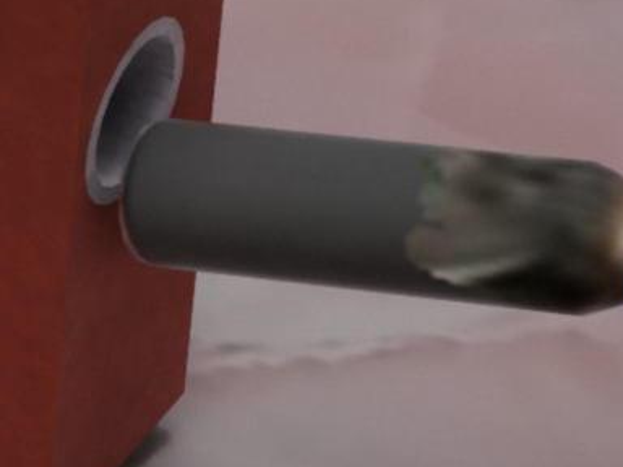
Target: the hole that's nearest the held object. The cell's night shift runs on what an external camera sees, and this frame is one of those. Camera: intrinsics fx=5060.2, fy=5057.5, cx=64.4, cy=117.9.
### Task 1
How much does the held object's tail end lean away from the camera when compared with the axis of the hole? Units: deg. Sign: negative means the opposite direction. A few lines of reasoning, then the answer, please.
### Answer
If it were straight, the held object would be seen about 70° from end-on
It's seen about 63° from end-on
Its tail end leans 70 - 63 = 7° closer to the camera, so its leading end points farther from the camera
Answer: -7
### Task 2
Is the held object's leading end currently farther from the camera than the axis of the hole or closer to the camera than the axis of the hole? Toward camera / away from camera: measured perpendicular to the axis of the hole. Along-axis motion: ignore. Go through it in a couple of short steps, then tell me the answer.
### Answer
Leading end at (151, 191), hole at (135, 111)
Gap along the axis ≈ 3.7 mm
Pushed straight in, it lands at (121, 179)
Its miss has a component of 12.5 px farther from the camera
Scale that way ≈ 3.15 px/mm
Offset = 12.5 / 3.15 = 4.0 mm
Answer: Farther
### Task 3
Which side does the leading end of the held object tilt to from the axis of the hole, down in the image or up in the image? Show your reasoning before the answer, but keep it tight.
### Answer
Leading end at (151, 191)
50 mm back along its center line: (576, 238)
If it were straight, that would be at (564, 357)
The difference has a component of 114.7 px up in the image
At about 9.51 px/mm, that's 114.7 / 9.51 = 12.1 mm
Its tail end leans asin(12.1 / 50) = 14° that way, so its leading end points down in the image
Answer: Down
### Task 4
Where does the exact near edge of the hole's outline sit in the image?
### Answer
(109, 100)
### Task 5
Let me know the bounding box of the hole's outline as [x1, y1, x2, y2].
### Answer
[95, 35, 174, 186]
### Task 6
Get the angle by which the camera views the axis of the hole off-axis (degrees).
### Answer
70
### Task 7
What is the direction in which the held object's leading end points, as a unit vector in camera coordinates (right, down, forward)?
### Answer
[-0.88, -0.09, 0.46]
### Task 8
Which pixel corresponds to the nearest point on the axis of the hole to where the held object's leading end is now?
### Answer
(165, 122)
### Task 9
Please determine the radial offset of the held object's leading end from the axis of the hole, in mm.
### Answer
8.4
